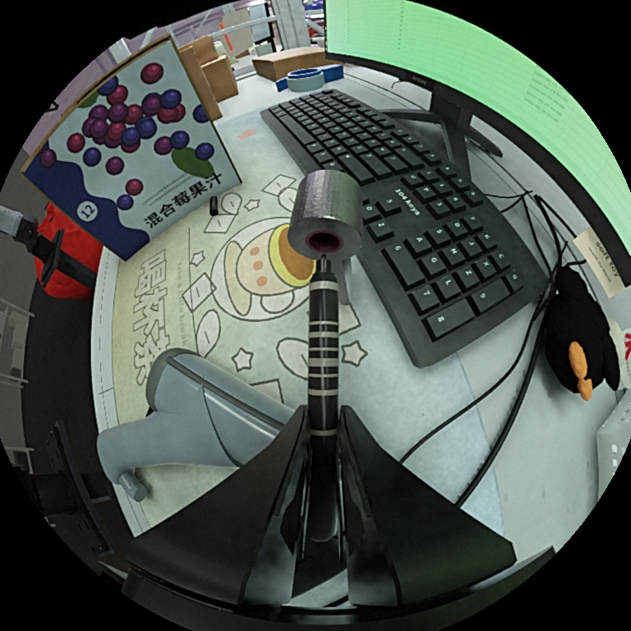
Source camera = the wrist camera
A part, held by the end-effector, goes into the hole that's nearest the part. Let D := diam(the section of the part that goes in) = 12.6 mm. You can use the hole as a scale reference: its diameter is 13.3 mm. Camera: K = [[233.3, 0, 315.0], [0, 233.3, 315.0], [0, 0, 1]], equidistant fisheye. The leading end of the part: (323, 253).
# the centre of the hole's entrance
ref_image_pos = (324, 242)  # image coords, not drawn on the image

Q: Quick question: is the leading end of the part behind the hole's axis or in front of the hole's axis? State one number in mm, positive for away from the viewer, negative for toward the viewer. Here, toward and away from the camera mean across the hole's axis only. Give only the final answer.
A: 5
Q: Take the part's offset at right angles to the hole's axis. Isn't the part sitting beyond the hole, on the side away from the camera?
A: Yes
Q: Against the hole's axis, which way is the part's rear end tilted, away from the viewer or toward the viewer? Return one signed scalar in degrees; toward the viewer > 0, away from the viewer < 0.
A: -7.4
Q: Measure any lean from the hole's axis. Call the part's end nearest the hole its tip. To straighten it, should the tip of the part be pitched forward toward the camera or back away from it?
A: The tip should be pitched back away from the camera.
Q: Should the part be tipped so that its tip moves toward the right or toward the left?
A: Its tip should move toward the right.
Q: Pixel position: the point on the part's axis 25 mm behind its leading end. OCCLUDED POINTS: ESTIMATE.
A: (323, 309)
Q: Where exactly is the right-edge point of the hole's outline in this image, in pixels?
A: (339, 244)
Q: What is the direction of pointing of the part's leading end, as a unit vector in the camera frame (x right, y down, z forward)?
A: [0.01, -0.98, 0.18]
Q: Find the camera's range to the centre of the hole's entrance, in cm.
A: 10.2 cm
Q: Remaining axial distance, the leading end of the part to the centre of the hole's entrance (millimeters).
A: 3 mm
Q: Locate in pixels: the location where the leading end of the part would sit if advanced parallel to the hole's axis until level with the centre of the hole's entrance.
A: (324, 248)
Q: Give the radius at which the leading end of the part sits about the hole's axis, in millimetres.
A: 5
